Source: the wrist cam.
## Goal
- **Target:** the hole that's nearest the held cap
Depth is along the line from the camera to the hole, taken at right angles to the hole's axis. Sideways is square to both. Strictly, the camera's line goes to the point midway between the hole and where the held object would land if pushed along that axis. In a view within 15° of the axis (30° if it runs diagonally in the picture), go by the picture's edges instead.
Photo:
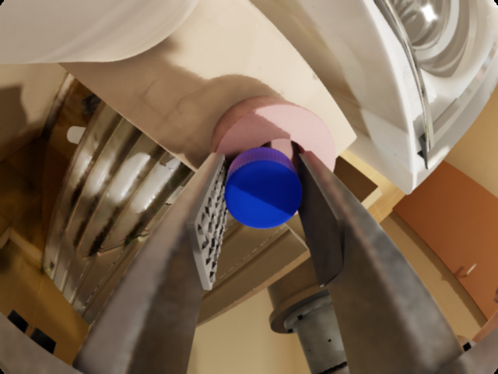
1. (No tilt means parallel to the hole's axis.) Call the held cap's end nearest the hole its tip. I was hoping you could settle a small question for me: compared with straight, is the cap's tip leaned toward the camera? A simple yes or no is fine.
No
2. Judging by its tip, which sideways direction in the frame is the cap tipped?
Right
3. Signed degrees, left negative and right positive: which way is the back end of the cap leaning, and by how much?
-9°
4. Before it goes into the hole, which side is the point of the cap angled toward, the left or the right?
It's angled toward the right.
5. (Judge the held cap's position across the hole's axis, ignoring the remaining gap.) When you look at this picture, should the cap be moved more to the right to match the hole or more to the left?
right
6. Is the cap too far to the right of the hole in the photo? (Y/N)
N
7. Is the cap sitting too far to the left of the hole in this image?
Yes
